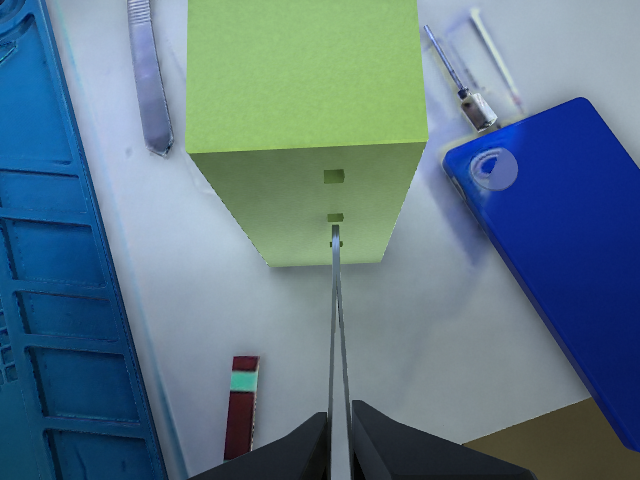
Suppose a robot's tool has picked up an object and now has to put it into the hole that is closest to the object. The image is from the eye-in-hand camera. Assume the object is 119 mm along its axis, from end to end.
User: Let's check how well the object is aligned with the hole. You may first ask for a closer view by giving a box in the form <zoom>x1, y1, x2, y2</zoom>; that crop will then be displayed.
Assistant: <zoom>250, 160, 430, 340</zoom>
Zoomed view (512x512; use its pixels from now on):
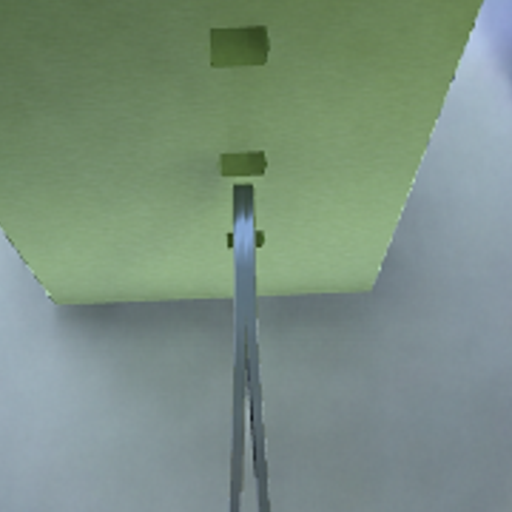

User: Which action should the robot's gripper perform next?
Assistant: Tilt the object's tail end 8° farther from the camera, pivoting on its leading end. Shift the object 1.8 mm farther from the camera. Then slide it straight in.
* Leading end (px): [243, 188]
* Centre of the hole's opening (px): [242, 164]
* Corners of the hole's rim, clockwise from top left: [215, 153], [267, 151], [266, 175], [218, 177]
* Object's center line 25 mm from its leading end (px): [248, 419]
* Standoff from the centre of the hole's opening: 3.1 mm
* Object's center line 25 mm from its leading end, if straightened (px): [254, 425]
